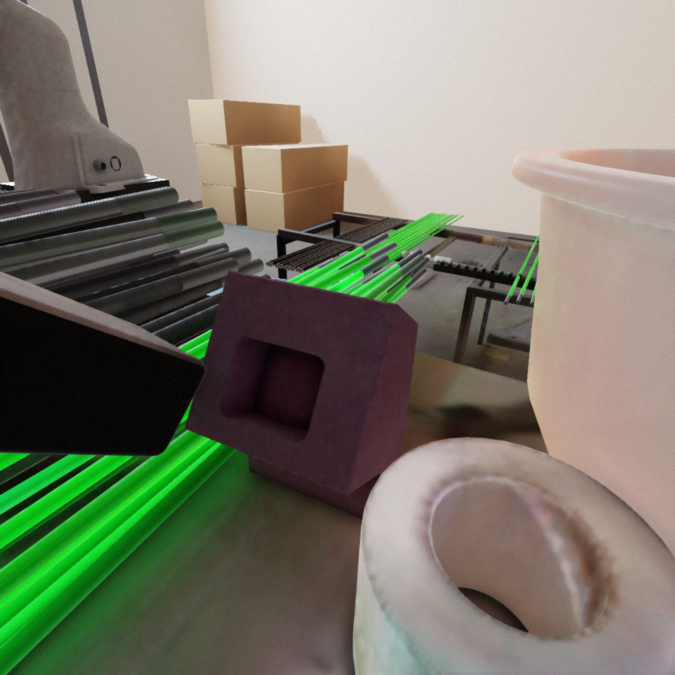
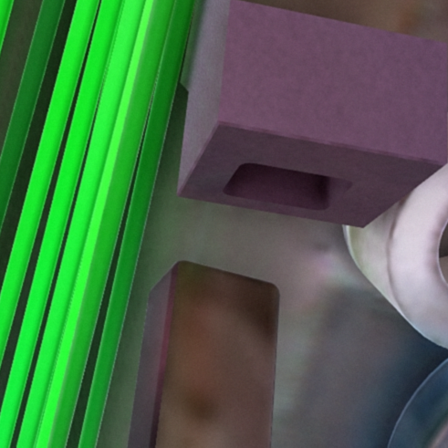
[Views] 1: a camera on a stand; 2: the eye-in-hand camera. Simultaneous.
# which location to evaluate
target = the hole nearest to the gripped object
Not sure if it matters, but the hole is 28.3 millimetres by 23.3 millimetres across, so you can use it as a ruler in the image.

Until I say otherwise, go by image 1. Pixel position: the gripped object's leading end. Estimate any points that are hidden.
[151, 387]
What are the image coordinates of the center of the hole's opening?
[269, 387]
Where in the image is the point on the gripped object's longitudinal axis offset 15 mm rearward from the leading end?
[92, 374]
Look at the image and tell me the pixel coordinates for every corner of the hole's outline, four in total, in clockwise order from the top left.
[238, 334], [327, 358], [303, 446], [217, 413]
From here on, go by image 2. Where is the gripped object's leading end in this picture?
[214, 283]
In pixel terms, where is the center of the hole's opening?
[285, 187]
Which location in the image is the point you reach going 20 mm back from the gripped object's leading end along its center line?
[206, 364]
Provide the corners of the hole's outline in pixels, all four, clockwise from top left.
[242, 161], [357, 181], [324, 211], [219, 193]
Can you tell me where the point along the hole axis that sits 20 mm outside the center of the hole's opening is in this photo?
[280, 265]
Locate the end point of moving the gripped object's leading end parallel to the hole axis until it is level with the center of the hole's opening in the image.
[223, 184]
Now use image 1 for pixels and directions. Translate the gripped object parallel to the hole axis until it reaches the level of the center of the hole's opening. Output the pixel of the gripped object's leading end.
[222, 389]
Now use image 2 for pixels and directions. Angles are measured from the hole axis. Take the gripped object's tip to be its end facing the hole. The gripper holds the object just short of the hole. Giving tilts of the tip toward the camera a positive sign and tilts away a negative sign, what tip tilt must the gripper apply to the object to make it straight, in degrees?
+9°
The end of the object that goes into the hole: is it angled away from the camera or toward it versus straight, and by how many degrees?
Away from the camera, 9°
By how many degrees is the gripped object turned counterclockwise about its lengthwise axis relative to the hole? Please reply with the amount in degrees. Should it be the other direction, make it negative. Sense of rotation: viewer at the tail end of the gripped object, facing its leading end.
-8
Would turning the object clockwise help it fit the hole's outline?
No.
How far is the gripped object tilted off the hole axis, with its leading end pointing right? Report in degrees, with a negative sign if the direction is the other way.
0
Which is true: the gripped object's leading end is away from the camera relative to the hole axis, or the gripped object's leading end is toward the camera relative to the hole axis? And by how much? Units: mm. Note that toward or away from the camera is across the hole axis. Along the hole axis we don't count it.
1 mm away
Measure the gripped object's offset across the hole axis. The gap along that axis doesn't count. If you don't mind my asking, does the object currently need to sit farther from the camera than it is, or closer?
closer
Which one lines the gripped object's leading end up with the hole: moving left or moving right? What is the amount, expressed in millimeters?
15 mm right
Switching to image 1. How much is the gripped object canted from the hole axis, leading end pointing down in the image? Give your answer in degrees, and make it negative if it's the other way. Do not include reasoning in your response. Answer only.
+9
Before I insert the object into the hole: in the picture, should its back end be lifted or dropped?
Dropped
